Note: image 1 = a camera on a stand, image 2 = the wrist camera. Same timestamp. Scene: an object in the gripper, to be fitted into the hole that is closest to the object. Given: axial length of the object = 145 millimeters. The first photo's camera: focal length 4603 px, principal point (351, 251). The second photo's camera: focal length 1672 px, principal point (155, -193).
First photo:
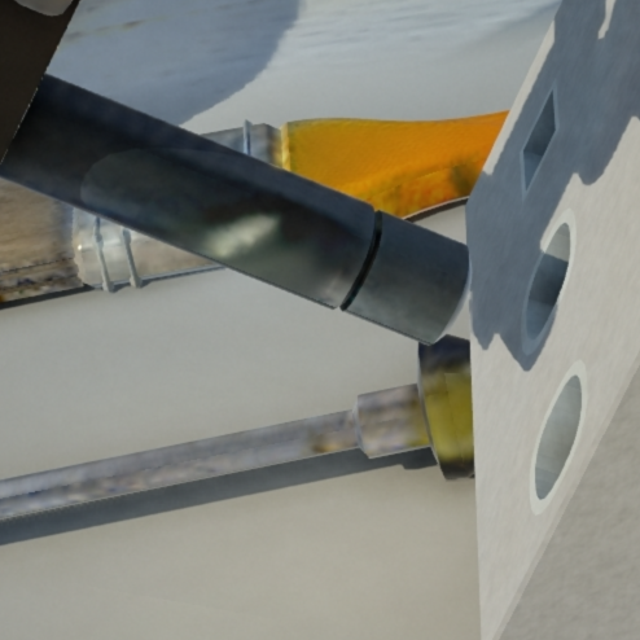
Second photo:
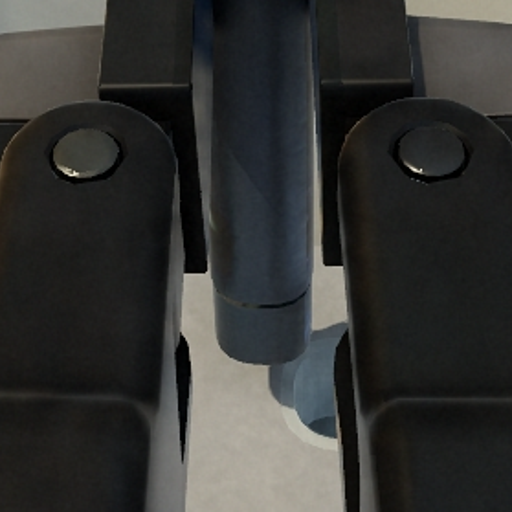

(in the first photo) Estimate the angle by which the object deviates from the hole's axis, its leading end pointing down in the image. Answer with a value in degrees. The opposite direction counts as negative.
4

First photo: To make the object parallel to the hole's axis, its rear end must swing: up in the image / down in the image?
down

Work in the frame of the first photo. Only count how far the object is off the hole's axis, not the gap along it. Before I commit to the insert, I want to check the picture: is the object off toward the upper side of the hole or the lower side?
It's off toward the lower side in the picture.

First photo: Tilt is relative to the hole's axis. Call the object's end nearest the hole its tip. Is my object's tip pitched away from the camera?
Yes.

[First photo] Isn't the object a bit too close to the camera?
Yes

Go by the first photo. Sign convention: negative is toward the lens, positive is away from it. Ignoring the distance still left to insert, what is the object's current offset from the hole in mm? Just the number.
-8.3

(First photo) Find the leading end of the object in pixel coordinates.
(455, 298)

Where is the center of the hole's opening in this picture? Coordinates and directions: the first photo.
(548, 281)

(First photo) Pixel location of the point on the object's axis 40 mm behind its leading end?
(109, 160)

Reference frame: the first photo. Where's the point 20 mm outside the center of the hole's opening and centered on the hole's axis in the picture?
(375, 226)

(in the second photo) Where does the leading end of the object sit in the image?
(263, 328)

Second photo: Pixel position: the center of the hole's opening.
(348, 392)

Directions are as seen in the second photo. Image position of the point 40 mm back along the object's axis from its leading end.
(257, 82)

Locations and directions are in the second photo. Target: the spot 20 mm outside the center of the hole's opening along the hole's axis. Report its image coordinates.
(349, 274)

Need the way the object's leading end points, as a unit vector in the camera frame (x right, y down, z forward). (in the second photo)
[0.05, 0.79, 0.61]

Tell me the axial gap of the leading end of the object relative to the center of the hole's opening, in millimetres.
11.1 mm

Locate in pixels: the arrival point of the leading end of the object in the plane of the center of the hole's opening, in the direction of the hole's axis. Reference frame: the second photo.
(265, 392)

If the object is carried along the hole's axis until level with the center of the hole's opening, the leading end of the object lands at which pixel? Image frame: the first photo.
(552, 329)
